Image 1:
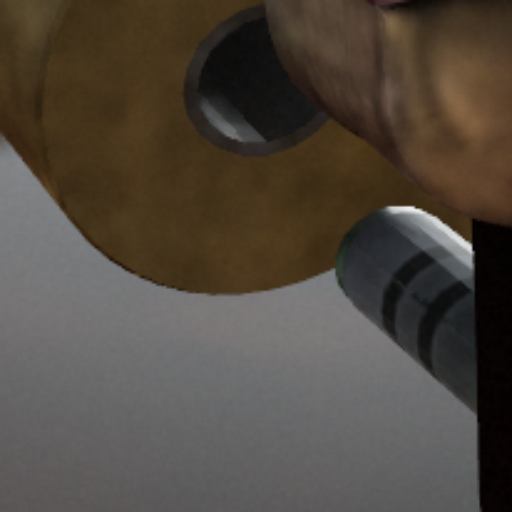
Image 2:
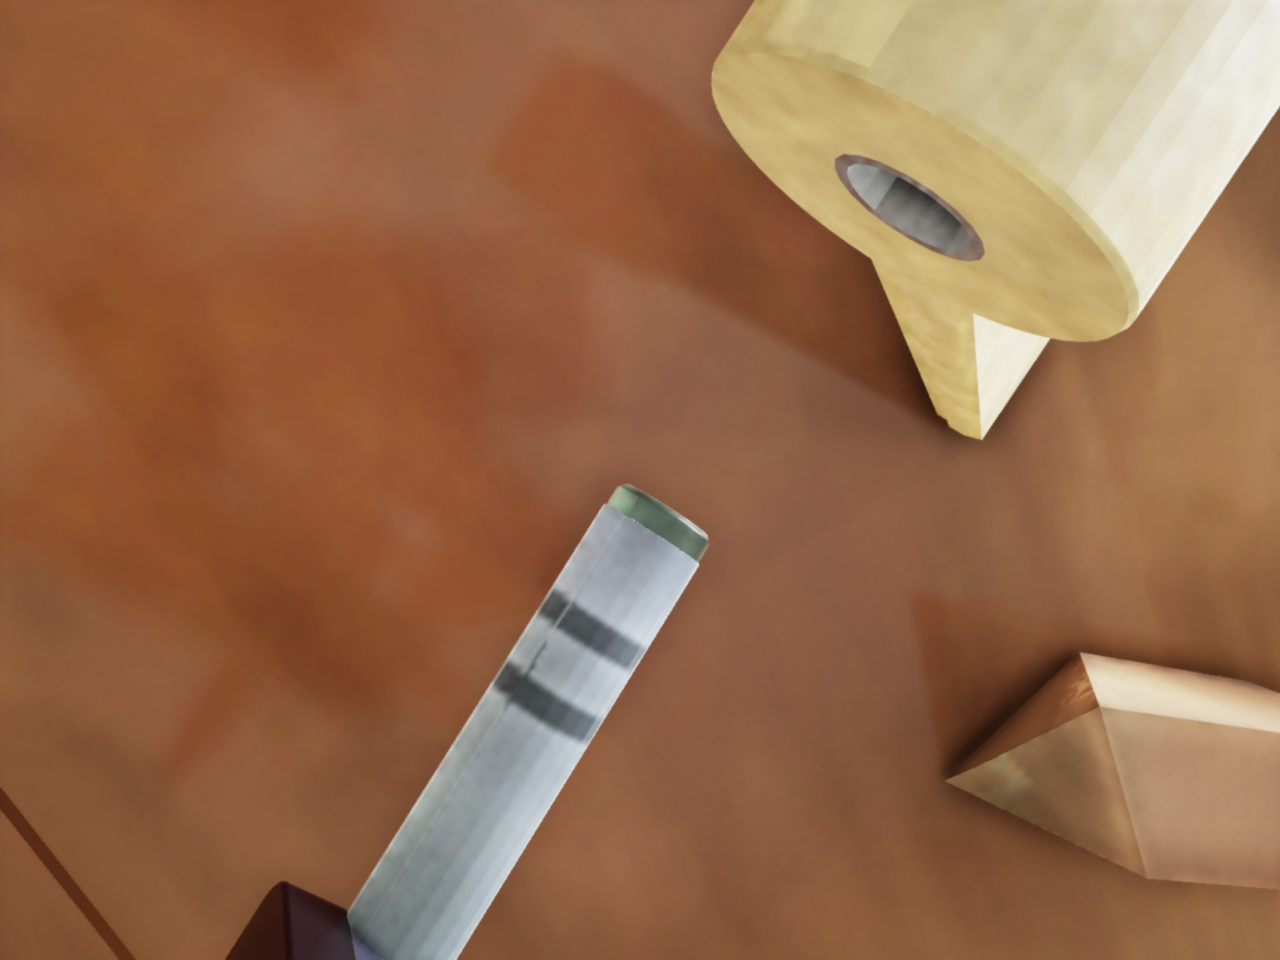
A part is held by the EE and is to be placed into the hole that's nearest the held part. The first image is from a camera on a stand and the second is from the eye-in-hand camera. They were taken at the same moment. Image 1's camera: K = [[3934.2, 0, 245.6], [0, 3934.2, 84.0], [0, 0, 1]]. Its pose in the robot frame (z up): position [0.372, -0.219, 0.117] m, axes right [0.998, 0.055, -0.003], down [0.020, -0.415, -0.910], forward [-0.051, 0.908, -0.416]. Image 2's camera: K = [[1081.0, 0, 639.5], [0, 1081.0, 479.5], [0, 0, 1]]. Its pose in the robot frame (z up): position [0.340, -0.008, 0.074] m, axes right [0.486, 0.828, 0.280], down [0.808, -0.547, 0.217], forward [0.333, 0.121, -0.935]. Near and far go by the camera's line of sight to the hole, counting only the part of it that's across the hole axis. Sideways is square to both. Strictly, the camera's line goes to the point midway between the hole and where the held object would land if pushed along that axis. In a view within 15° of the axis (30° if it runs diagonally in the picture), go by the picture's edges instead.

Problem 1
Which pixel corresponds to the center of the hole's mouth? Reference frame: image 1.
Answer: (267, 80)

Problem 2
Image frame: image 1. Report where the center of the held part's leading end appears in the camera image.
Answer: (388, 256)

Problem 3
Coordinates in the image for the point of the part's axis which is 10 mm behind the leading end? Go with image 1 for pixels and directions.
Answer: (450, 309)

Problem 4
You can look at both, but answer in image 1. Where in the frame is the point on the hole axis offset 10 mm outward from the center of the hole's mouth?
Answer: (323, 138)

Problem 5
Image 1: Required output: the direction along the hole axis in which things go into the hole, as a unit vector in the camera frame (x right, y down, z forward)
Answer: [-0.36, -0.39, 0.85]

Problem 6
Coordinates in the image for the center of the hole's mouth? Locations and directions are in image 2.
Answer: (907, 209)

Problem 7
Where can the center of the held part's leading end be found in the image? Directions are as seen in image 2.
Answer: (667, 509)

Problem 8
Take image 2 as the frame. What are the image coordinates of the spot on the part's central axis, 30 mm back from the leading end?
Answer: (431, 887)

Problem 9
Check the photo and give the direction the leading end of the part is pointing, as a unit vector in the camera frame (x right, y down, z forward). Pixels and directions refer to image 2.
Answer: [0.53, -0.84, 0.09]

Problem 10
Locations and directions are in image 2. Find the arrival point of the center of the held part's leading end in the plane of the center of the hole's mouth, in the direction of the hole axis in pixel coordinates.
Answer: (879, 189)

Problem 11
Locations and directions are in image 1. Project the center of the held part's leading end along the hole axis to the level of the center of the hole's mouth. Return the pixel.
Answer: (236, 93)

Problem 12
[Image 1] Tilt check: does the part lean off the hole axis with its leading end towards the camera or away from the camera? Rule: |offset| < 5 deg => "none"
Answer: Away

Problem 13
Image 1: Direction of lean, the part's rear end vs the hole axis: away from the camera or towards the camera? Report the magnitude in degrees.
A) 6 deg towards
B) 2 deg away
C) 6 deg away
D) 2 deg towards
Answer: A
